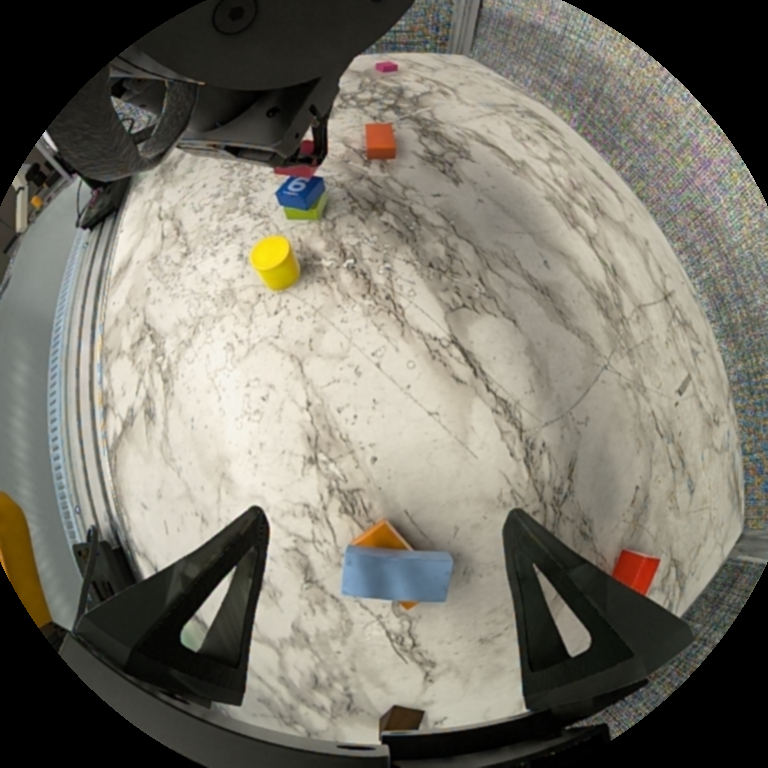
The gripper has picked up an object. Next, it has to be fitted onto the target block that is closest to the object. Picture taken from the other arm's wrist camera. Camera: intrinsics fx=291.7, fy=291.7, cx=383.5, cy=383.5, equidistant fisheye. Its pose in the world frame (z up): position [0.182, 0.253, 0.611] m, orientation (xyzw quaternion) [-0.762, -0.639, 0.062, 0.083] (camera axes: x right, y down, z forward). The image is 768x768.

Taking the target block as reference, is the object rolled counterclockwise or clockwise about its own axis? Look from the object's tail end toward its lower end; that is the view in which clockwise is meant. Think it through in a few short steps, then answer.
Across its lower end, its midline runs from (283,163) to (319,167)
Matched to the target block, that would run from (284,161) to (317,168)
So it's rolled about 7° counterclockwise
Final answer: Counterclockwise
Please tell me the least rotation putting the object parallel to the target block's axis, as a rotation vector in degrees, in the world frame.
[3, -4, 0]
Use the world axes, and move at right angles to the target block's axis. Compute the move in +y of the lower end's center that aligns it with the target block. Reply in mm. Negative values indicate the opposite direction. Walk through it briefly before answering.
Move right ≈ -5.4 mm, along [-0.14, 0.99, 0.00]
Move away from the camera ≈ 1.9 mm, along [-0.99, -0.14, 0.00]
y: -5.4 × 0.99 + 1.9 × -0.14 = -5.6 mm
Final answer: -5.6
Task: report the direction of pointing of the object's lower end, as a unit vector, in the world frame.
[-0.07, -0.06, -1.00]
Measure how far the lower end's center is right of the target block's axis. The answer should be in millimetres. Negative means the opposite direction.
5.4
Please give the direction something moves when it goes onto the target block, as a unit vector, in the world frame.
[0.00, 0.00, -1.00]
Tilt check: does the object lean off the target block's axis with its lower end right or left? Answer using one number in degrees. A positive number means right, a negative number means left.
-3
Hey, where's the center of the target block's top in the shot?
(298,184)
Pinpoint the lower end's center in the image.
(300,164)
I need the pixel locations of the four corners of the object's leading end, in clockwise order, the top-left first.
(291,152), (326,156), (310,179), (274,174)
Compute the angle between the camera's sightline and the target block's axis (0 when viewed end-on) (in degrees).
54
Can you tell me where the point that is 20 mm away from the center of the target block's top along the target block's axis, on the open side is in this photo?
(293,165)
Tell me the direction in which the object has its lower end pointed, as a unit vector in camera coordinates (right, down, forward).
[-0.08, 0.14, 0.99]
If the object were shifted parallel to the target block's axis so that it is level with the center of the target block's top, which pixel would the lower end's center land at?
(305,183)
